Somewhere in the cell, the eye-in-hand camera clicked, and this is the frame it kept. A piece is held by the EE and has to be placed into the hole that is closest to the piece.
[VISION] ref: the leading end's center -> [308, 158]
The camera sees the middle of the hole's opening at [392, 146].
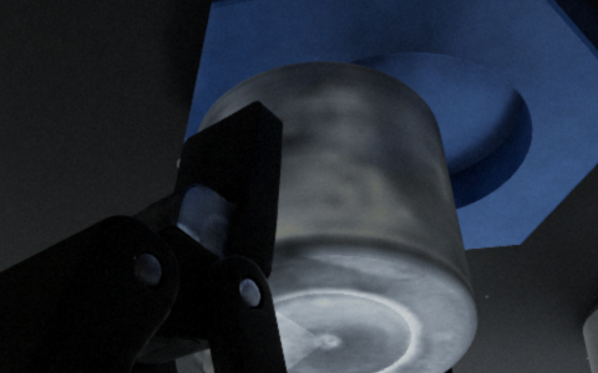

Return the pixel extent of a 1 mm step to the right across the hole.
4.1
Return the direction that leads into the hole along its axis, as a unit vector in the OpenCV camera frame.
[0.07, -0.78, 0.62]
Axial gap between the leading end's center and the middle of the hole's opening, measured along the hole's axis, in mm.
6.1 mm
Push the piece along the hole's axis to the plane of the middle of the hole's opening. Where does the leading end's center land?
[309, 140]
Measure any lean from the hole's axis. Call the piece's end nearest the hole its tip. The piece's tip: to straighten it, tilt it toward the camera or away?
Toward, by 4°.
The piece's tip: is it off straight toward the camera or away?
Away, by 4°.
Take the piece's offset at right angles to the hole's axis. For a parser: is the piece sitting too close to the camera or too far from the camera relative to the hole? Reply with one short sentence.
It is too close to the camera.
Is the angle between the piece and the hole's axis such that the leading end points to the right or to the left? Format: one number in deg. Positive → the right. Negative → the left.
-4
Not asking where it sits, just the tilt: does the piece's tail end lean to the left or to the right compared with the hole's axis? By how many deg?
Right, 4°
